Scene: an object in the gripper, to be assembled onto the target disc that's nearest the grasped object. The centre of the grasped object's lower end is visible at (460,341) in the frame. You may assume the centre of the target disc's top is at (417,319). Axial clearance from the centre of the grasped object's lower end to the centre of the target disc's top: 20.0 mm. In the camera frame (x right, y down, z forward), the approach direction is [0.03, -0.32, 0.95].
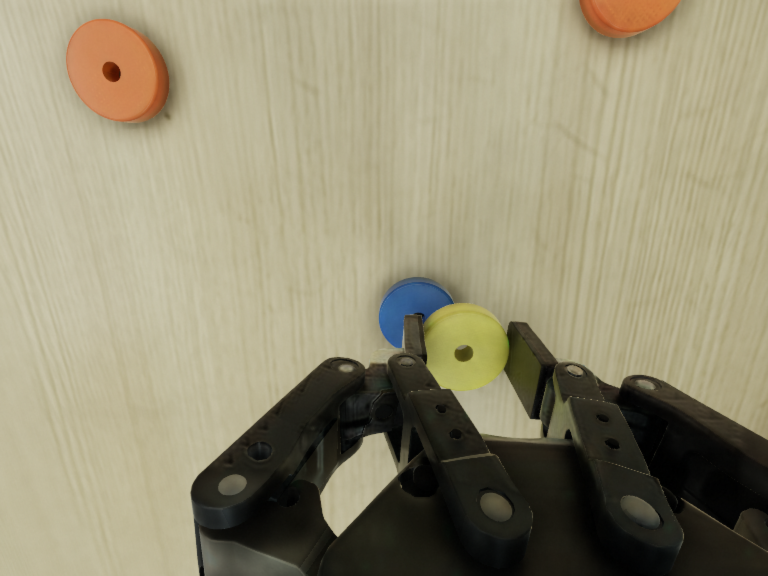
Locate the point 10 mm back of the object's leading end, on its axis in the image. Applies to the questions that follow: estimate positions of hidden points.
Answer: (464,353)

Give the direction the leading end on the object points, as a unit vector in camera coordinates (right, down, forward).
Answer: [0.01, -0.34, 0.94]

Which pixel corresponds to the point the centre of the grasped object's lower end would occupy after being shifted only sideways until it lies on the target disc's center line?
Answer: (420,338)

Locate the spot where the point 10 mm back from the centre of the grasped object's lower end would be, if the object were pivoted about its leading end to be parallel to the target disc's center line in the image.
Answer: (463,352)

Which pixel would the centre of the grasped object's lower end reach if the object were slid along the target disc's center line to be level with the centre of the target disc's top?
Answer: (453,322)

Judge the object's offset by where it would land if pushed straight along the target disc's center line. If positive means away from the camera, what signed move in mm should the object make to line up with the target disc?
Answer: -5.7 mm

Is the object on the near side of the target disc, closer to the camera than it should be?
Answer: No

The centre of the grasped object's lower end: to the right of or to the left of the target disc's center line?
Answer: right
